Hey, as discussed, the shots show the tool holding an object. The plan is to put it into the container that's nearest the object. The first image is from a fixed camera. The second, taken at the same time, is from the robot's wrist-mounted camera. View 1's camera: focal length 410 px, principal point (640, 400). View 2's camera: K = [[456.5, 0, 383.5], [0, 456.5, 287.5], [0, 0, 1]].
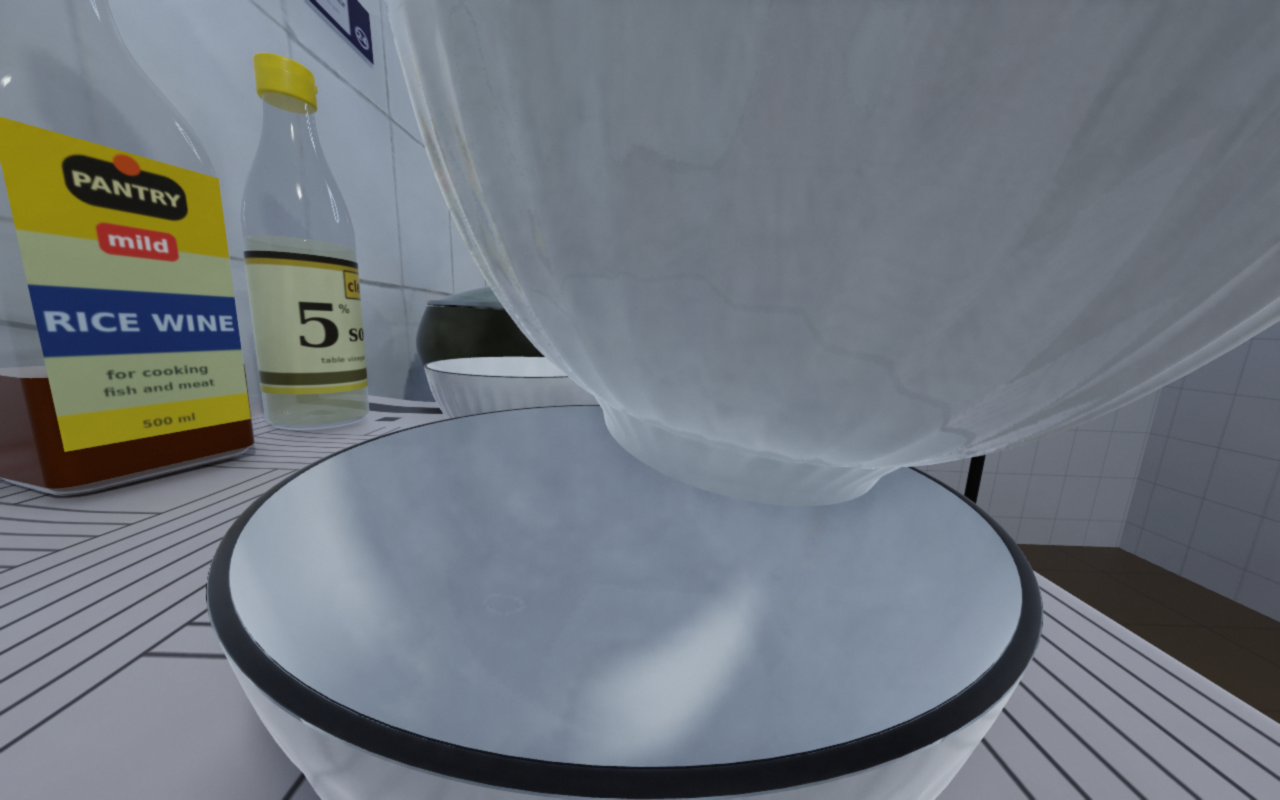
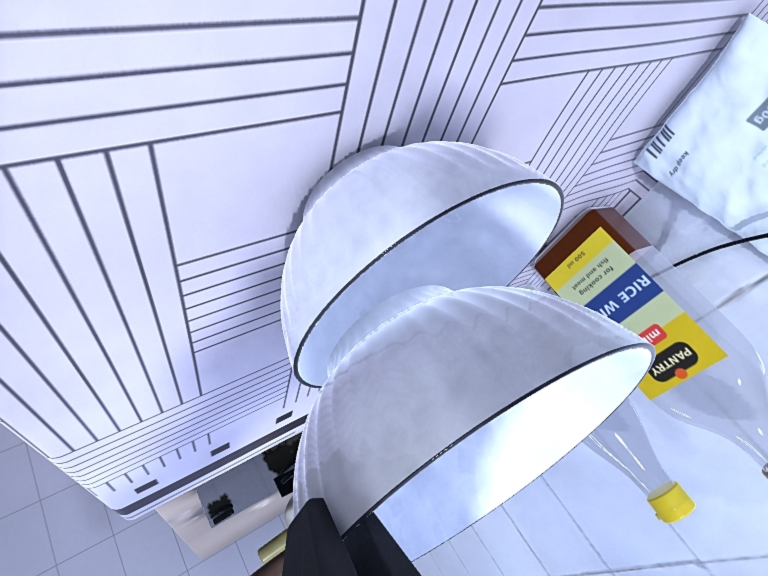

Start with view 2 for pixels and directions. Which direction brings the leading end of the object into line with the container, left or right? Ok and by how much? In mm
Right, 20.5 mm
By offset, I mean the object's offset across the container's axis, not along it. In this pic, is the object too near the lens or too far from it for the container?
Too near
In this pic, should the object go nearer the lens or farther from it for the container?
Farther
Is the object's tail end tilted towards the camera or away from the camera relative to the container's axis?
Towards
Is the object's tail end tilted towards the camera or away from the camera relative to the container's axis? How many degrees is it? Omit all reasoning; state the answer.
Towards, 12°
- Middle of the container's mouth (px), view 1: (633, 462)
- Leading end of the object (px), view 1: (734, 426)
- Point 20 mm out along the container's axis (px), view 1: (637, 360)
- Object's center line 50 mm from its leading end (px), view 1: (797, 151)
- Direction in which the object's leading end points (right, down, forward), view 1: [-0.12, 0.92, 0.36]
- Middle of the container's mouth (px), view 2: (435, 299)
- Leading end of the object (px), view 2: (396, 341)
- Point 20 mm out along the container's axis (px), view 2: (466, 342)
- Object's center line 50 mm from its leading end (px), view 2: (480, 465)
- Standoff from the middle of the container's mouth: 6.6 mm
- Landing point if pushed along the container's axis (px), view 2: (386, 327)
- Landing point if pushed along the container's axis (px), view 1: (731, 456)
